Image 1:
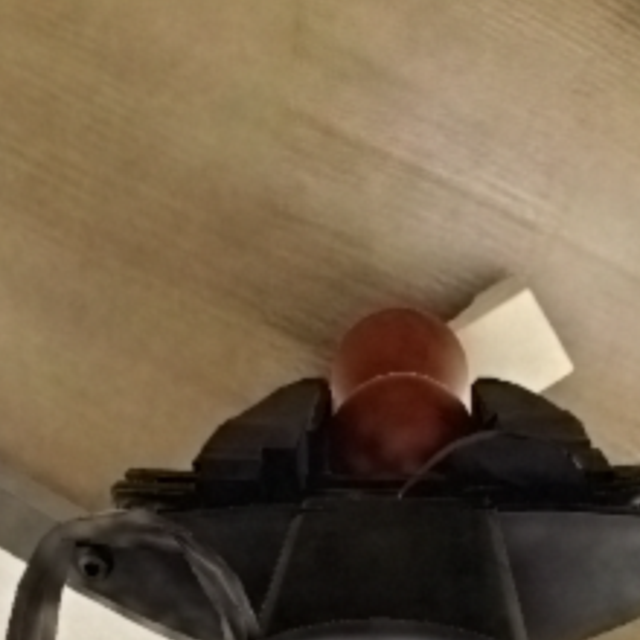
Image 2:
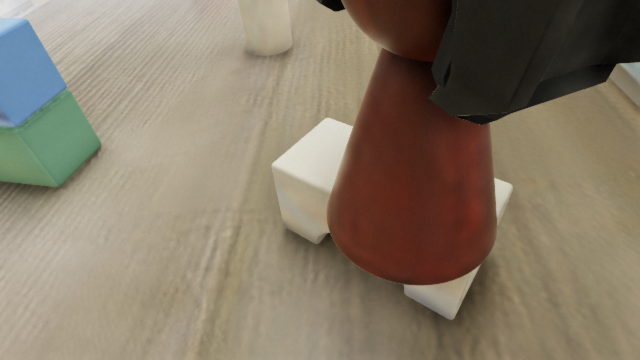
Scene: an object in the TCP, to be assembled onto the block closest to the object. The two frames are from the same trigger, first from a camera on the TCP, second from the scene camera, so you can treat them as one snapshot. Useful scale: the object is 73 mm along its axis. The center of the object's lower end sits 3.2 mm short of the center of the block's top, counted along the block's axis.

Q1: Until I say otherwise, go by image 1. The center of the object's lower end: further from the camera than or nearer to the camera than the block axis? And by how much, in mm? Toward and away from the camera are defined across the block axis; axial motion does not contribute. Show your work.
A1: Image 1: leading end at (400, 373), block at (462, 384)
Image 2: leading end at (408, 215), block at (385, 173)
Let g be the gap along the axis, d the offset away from image 1's camera, and s the offset to the right in image 1
s ≈ -17.5 mm
In image 1 it looks -7.9 mm out along the axis: 0.31 g + 0.94 d + 0.13 s = -7.9
In image 2 it looks -9.8 mm out along the axis: 0.73 g + 0.44 d + 0.51 s = -9.8
Solving: g = 3.0 mm, d = -7.0 mm
Answer: Nearer, 7.0 mm

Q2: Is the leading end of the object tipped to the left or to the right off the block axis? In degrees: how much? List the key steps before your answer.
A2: Leading end at (400, 373)
50 mm back along its center line: (401, 436)
If it were straight, that would be at (399, 437)
The difference has a component of 2.5 px to the right
At about 4.56 px/mm, that's 2.5 / 4.56 = 0.5 mm
Its rear end leans asin(0.5 / 50) = 1° that way, so its leading end points to the left
Answer: Left, 1°

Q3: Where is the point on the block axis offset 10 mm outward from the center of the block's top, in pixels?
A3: (465, 395)

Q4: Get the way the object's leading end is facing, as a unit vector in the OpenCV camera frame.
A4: [0.10, -0.16, 0.98]

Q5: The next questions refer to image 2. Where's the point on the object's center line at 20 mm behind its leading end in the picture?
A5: (416, 150)

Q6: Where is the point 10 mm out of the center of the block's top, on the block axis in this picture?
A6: (387, 145)

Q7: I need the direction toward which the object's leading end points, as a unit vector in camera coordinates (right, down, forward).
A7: [0.07, 0.72, 0.69]

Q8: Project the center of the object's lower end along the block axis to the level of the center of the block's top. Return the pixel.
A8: (406, 224)

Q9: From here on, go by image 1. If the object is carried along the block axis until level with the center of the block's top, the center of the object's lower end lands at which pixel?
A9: (400, 370)
